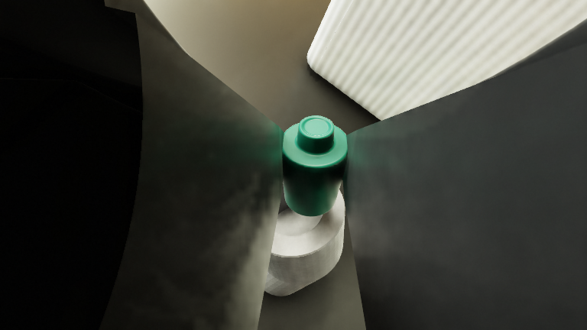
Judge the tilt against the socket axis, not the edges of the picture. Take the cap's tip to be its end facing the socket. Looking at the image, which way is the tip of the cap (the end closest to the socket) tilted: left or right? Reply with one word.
left
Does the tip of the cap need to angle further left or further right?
Further right
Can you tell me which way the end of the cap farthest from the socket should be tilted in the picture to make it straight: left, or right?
Left
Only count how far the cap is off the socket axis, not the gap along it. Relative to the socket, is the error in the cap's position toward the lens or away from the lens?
Toward the lens
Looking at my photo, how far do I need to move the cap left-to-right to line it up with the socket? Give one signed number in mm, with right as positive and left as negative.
-6.4 mm
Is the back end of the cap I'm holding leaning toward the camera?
No.
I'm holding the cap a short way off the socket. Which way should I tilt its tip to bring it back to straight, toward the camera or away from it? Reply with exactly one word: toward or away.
away
